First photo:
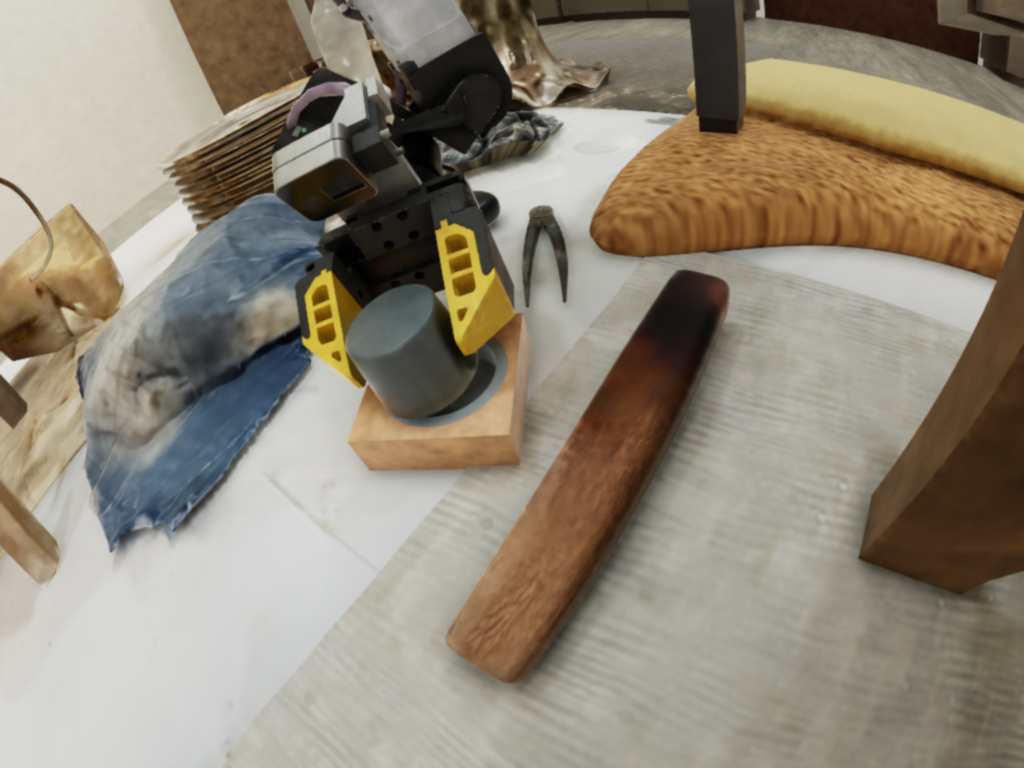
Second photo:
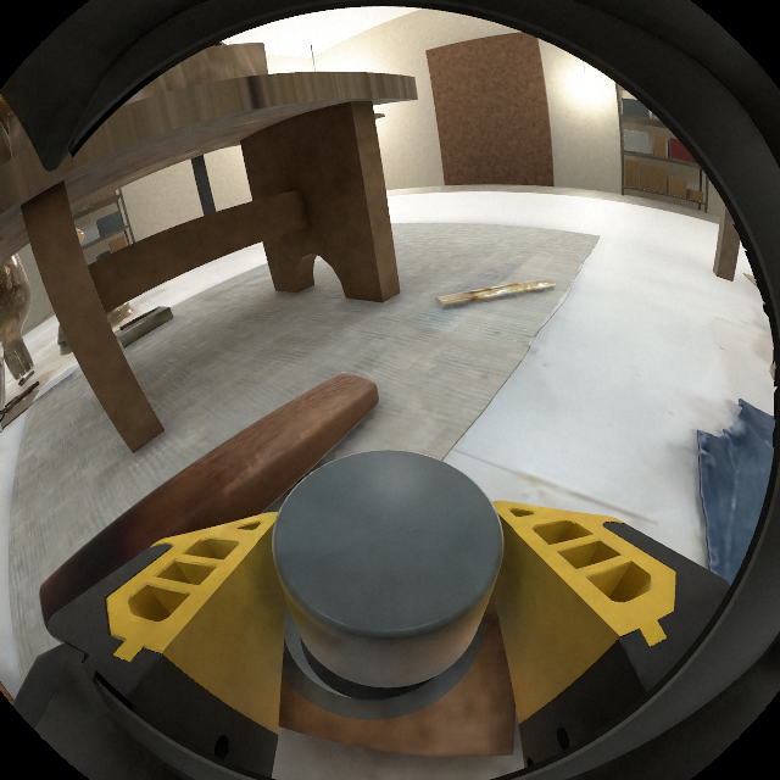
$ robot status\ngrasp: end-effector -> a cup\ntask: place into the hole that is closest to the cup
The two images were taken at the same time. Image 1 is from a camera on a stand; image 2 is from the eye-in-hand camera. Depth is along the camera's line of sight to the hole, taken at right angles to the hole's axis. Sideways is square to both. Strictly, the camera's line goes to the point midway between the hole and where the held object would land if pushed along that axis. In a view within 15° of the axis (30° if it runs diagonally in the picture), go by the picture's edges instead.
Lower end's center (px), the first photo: x=428, y=373
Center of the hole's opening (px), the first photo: x=442, y=373
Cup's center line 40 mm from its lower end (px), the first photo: x=390, y=323
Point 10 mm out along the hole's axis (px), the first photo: x=436, y=360
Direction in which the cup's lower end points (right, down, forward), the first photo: [0.35, 0.60, 0.72]
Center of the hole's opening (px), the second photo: x=370, y=612
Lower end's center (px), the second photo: x=387, y=598
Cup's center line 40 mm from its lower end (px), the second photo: x=388, y=533
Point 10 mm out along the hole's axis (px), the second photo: x=363, y=602
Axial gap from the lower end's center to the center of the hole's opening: 4.7 mm
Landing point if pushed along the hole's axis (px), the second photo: x=389, y=603
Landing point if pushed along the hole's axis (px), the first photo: x=431, y=379
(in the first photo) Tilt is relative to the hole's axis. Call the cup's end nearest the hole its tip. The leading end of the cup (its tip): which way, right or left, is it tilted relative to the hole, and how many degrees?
Right, 9°
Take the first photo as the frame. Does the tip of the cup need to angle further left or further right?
Further left
